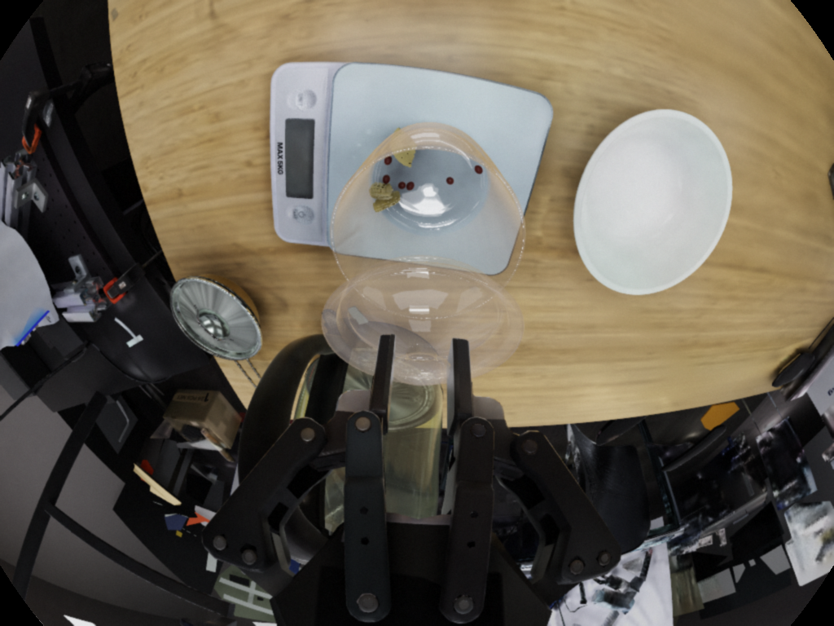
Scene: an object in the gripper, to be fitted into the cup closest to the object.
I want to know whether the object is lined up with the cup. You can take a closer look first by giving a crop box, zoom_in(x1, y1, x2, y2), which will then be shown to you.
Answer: zoom_in(210, 30, 620, 440)
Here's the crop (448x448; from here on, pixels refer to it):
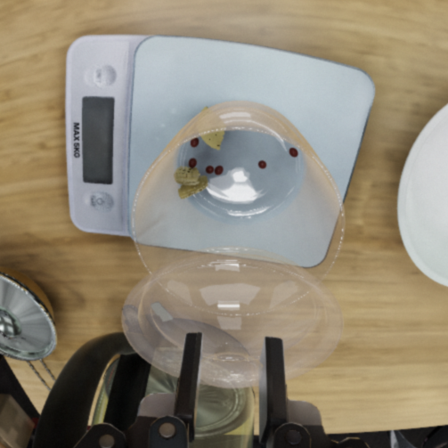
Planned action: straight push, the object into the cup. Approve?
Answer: No. Tilt the object's back end 13° toward the camera, pivoting on its leading end. Shift the object 33.9 mm toward the camera. Then push it straight in.
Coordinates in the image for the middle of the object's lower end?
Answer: [232, 312]
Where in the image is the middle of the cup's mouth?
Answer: [237, 233]
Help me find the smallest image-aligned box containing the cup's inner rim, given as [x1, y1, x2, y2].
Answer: [135, 130, 340, 313]
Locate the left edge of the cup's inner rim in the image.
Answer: [134, 231]
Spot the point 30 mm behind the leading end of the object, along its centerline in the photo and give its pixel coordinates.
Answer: [230, 373]
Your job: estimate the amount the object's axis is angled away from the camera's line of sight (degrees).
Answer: 53°
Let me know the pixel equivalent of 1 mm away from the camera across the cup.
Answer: 2.2
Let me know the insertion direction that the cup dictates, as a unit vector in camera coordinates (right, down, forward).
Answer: [0.04, -0.64, 0.77]
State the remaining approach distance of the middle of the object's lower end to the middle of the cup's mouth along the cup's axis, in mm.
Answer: 9.5 mm
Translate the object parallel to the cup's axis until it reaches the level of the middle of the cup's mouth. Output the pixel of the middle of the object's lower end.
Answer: [233, 299]
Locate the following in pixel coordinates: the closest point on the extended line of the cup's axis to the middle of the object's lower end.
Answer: [237, 245]
